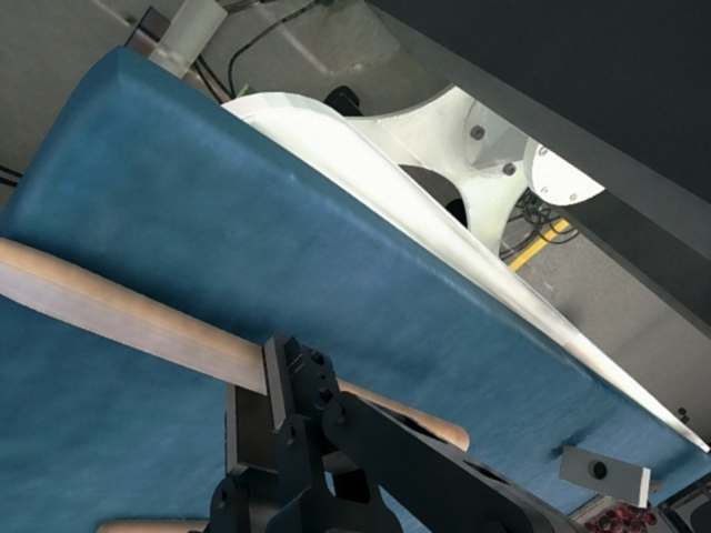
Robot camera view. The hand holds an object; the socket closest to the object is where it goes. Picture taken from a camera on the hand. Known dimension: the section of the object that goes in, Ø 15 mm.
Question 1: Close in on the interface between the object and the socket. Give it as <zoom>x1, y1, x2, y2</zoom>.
<zoom>430, 293, 670, 533</zoom>
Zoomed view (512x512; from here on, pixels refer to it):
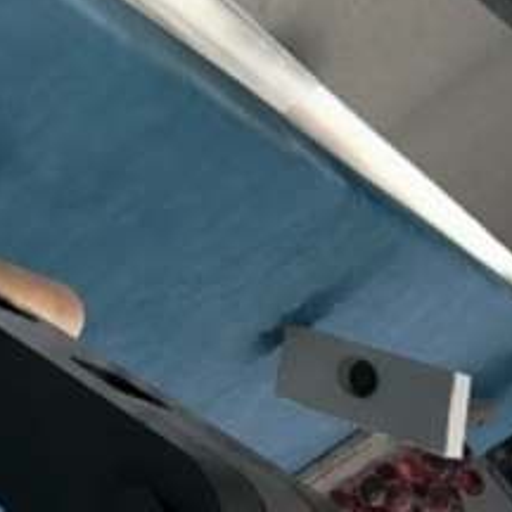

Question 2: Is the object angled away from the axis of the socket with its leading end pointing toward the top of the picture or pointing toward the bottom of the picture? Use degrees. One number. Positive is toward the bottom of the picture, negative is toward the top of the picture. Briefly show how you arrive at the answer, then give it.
Leading end at [64, 319]
10 mm back along its center line: [39, 309]
If it were straight, that would be at [43, 313]
The difference has a component of 5.0 px toward the top of the picture
At about 4.63 px/mm, that's 5.0 / 4.63 = 1.1 mm
Its tail end leans asin(1.1 / 10) = 6° that way, so its leading end points toward the bottom of the picture
Answer: 6

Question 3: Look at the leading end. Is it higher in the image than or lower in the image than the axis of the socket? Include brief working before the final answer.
Leading end at [64, 319], socket at [356, 376]
Gap along the axis ≈ 237.5 mm
Pushed straight in, it lands at [352, 388]
Its miss has a component of 12.4 px toward the bottom of the picture
Scale that way ≈ 2.81 px/mm
Offset = 12.4 / 2.81 = 4.4 mm
Answer: Lower

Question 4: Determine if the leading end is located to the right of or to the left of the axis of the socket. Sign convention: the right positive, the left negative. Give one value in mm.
-2.5
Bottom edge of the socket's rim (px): [361, 398]
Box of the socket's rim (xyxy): [335, 355, 378, 398]
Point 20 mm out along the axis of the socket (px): [341, 372]
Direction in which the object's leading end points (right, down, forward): [0.70, 0.44, 0.56]
